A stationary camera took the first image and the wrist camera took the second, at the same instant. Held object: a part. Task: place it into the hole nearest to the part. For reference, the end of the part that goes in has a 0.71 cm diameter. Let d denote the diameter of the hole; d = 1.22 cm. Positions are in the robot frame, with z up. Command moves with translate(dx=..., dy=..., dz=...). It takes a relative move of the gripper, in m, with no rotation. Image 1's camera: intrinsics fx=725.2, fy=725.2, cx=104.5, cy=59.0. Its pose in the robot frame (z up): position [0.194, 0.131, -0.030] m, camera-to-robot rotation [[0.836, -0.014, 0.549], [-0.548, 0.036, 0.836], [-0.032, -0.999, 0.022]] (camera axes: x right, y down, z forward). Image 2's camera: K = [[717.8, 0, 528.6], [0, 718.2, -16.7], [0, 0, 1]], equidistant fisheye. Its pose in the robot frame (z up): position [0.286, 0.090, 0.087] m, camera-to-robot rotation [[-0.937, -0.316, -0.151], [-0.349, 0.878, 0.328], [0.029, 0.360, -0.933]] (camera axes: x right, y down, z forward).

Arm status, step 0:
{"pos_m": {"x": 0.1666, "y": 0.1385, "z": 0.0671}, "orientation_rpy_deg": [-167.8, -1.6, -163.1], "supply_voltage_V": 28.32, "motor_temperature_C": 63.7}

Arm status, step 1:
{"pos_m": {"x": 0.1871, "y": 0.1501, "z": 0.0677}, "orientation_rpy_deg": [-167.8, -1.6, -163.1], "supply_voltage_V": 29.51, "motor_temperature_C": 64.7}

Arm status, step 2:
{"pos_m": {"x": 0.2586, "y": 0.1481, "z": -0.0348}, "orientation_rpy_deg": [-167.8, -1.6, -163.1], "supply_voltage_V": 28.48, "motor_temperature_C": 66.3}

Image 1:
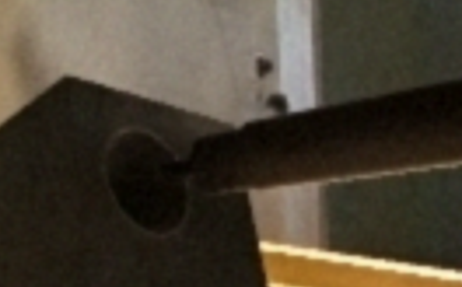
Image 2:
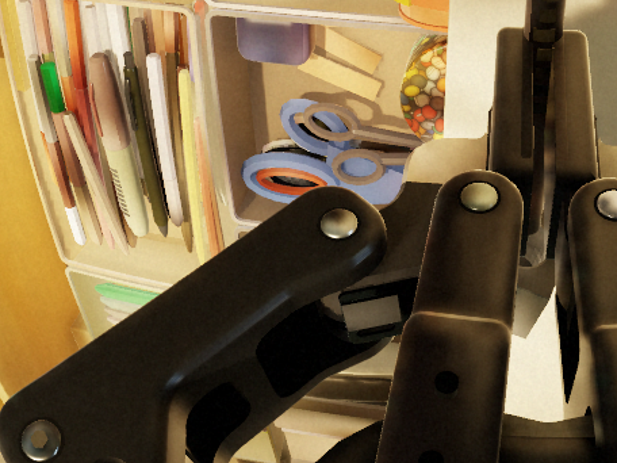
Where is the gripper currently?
{"x": 0.2586, "y": 0.1481, "z": -0.0348}

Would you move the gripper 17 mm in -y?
translate(dx=0.0000, dy=-0.0170, dz=0.0000)

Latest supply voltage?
28.48 V

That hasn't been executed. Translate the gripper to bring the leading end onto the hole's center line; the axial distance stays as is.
translate(dx=-0.0003, dy=-0.0002, dz=-0.0002)
